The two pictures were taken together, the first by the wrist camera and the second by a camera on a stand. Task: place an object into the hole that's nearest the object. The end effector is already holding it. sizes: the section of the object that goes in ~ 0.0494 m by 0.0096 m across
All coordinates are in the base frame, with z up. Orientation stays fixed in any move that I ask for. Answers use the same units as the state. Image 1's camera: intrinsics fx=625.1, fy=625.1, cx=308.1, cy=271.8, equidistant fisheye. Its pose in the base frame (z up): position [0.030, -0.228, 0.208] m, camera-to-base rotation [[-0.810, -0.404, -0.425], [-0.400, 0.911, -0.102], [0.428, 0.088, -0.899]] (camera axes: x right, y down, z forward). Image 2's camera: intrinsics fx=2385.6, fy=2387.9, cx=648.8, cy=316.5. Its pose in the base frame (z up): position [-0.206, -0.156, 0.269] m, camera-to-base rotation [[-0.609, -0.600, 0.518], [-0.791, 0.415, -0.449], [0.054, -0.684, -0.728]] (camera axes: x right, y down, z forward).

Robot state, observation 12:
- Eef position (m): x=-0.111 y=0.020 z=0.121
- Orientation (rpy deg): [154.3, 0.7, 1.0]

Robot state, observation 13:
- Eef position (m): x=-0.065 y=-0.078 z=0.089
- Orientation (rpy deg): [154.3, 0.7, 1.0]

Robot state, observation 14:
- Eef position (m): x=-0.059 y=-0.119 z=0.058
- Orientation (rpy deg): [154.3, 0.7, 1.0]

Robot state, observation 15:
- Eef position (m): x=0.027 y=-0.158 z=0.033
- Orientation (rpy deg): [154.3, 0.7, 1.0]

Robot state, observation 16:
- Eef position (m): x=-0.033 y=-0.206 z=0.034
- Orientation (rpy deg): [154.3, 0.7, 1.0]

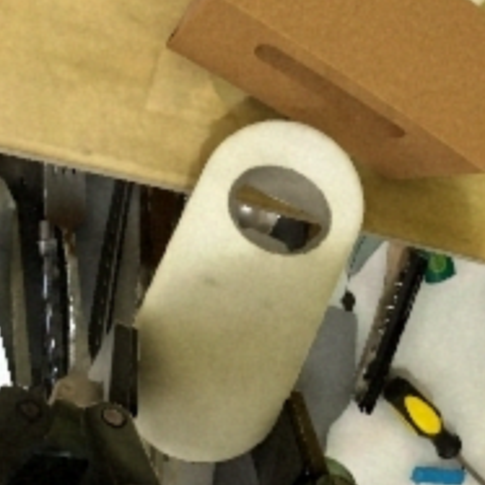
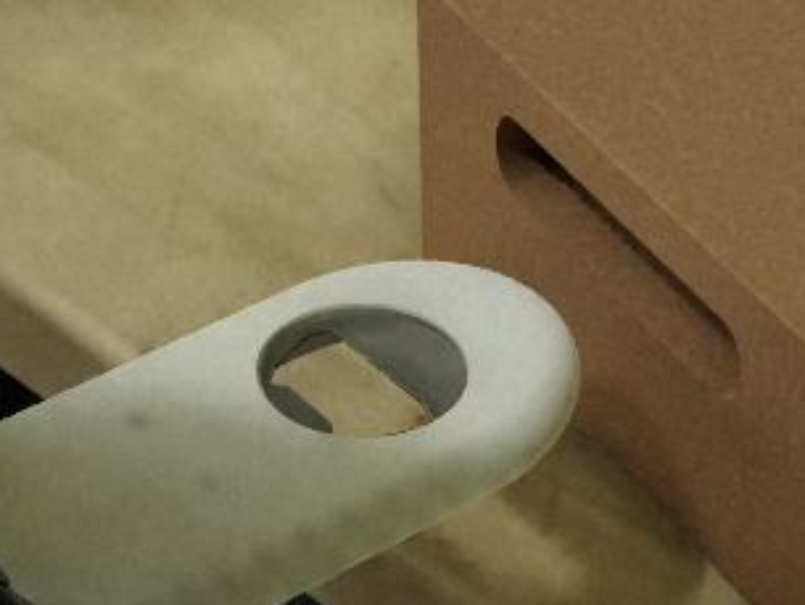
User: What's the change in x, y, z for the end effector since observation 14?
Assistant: x=0.026 y=-0.087 z=-0.024

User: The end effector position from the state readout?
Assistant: x=-0.033 y=-0.206 z=0.034
